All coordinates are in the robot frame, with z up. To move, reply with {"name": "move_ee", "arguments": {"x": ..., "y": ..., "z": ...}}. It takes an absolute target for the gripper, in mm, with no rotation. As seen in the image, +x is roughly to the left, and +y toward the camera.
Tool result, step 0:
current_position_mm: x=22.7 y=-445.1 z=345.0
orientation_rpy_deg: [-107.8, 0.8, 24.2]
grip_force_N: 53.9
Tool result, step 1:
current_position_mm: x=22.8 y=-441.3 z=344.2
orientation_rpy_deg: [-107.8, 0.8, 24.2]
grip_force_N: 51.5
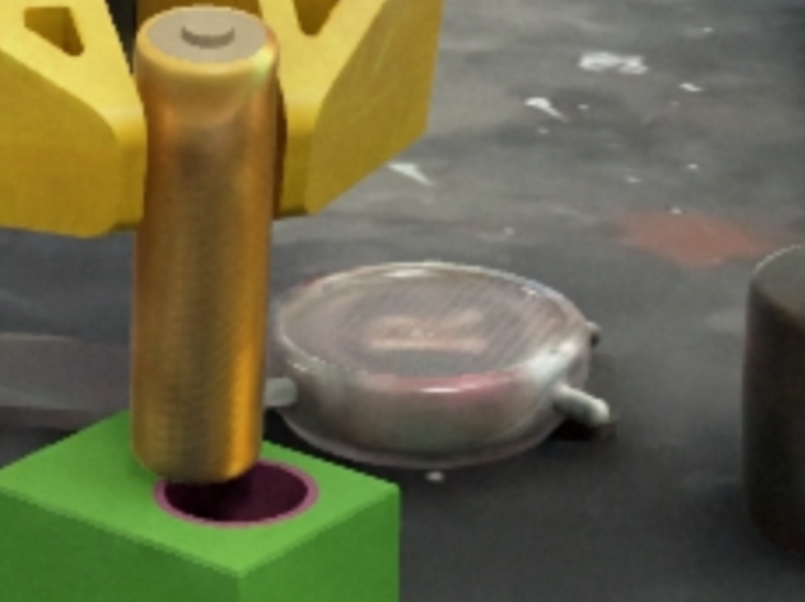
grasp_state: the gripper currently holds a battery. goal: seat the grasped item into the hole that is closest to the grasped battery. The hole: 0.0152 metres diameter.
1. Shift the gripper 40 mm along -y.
{"name": "move_ee", "arguments": {"x": 22.8, "y": -481.3, "z": 344.2}}

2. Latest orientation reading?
[-107.8, 0.8, 24.2]
